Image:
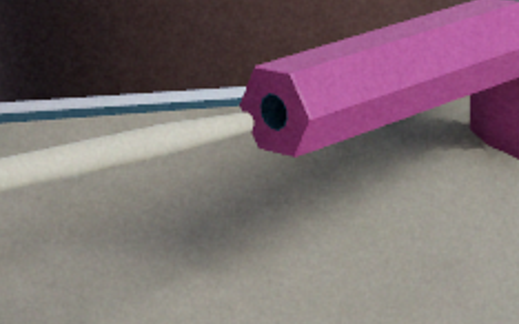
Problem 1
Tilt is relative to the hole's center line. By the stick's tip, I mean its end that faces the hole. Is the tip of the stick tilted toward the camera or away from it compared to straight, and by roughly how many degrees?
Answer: Away from the camera, 2°
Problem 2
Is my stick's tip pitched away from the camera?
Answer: Yes.
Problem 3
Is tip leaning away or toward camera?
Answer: away
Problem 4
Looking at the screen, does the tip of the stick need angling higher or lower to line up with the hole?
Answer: Higher
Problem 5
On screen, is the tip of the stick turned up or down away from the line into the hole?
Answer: down
